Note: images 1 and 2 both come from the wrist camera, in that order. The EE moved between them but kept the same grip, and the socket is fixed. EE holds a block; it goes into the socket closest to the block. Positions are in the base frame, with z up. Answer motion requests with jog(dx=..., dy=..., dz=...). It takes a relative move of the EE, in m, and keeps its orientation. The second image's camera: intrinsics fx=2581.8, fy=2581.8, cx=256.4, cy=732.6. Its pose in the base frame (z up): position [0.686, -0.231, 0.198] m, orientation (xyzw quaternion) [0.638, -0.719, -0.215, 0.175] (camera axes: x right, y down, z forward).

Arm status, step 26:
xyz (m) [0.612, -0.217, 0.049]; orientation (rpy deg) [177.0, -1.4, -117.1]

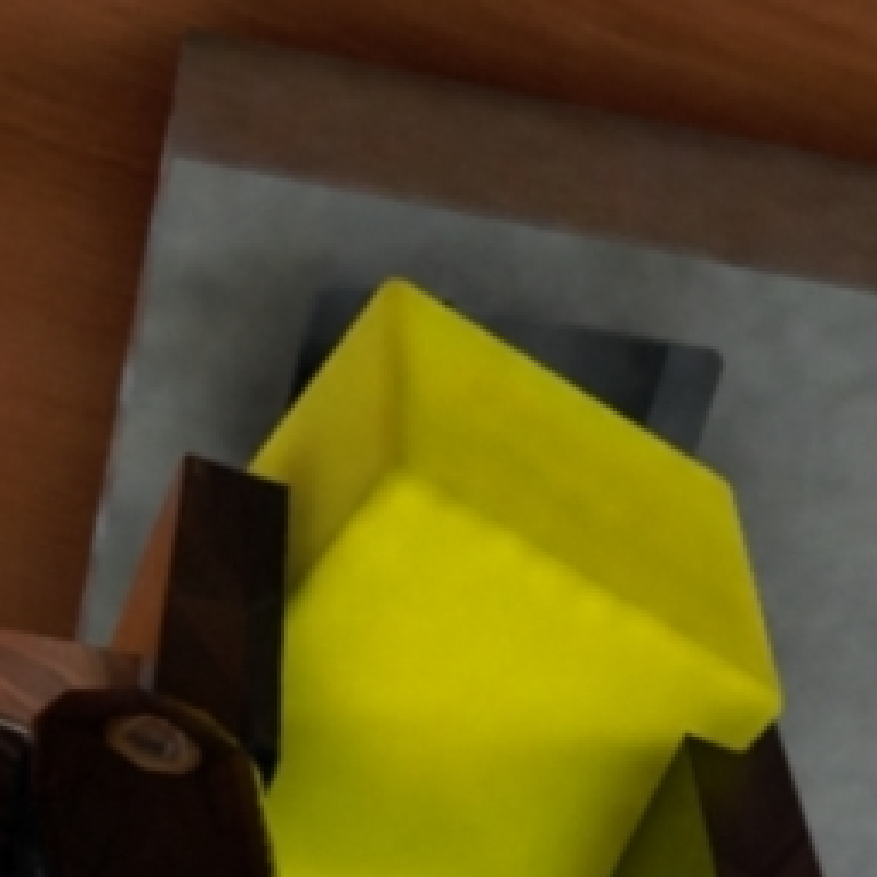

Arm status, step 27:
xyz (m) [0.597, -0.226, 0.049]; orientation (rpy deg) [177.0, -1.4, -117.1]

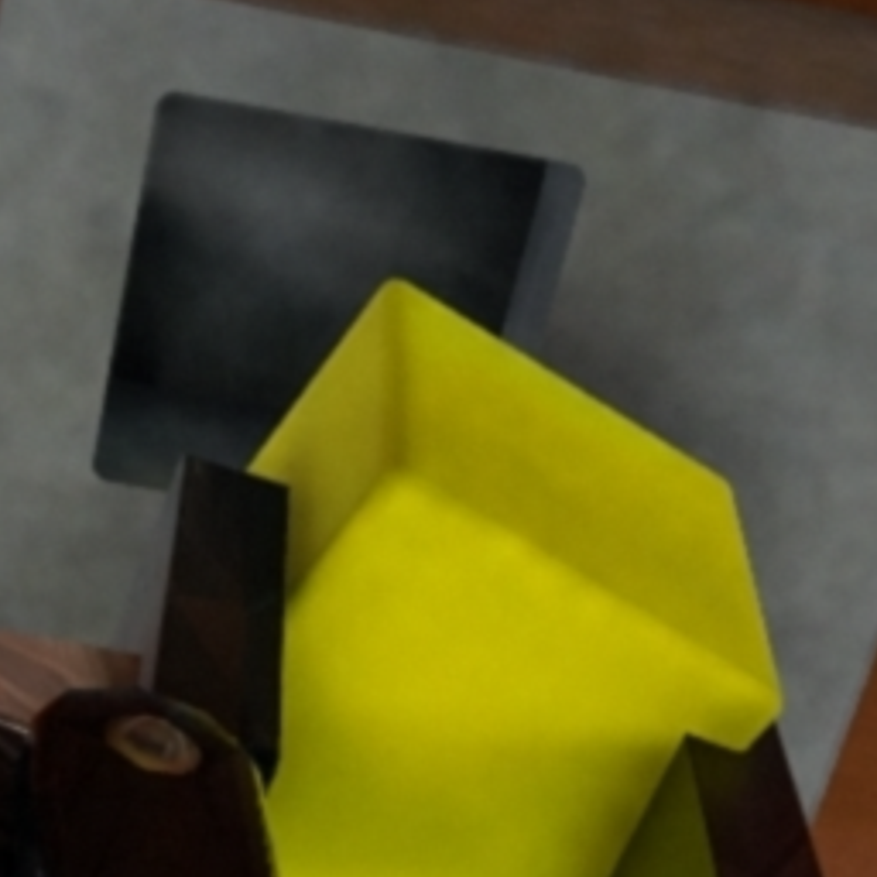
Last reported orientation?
[177.0, -1.4, -117.1]

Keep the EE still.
jog(dx=0.000, dy=0.000, dz=0.000)

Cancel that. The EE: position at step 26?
[0.612, -0.217, 0.049]
